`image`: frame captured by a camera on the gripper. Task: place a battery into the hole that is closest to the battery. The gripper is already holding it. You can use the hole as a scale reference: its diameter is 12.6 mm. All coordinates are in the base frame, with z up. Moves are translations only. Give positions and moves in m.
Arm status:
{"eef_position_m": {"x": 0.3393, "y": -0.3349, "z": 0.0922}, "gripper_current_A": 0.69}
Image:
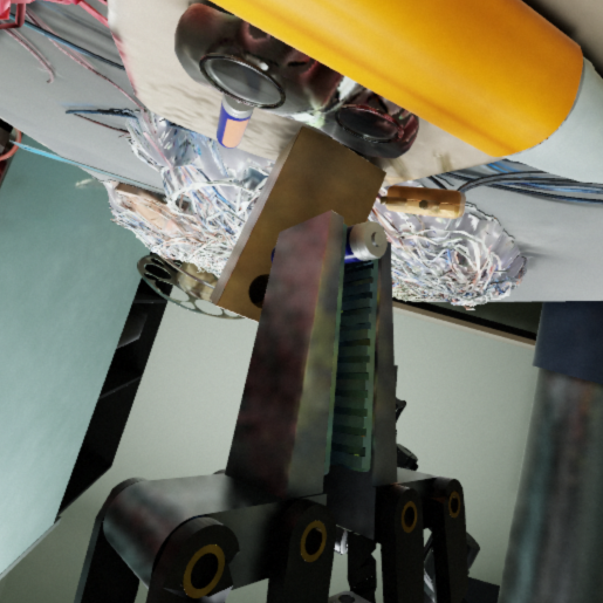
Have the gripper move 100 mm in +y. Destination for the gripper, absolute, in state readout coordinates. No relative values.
{"x": 0.3393, "y": -0.2349, "z": 0.0922}
